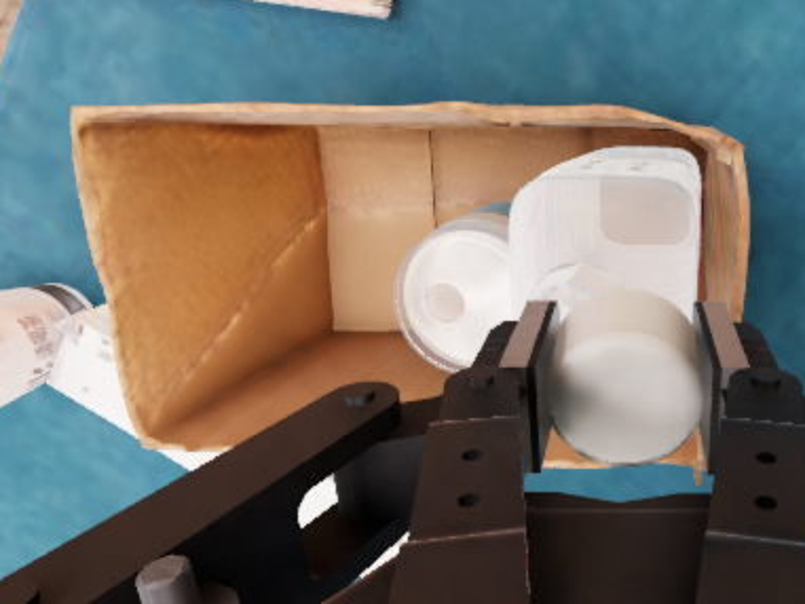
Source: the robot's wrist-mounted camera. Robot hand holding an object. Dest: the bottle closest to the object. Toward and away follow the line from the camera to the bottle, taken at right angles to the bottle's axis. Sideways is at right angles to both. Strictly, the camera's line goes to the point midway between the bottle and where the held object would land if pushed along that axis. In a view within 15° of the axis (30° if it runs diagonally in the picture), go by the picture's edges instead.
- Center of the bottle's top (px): [570, 335]
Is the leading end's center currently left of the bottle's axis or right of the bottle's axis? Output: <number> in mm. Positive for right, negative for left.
13
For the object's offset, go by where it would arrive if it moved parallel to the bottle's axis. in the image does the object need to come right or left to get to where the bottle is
left
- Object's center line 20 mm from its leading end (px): [624, 404]
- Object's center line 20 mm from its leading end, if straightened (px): [614, 389]
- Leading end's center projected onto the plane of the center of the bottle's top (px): [628, 347]
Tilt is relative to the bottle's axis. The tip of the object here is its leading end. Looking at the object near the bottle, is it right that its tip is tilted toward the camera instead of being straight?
Yes
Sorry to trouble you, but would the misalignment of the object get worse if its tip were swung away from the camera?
No
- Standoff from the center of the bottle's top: 4 mm
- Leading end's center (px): [626, 353]
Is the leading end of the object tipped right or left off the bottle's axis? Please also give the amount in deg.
Left, 9°
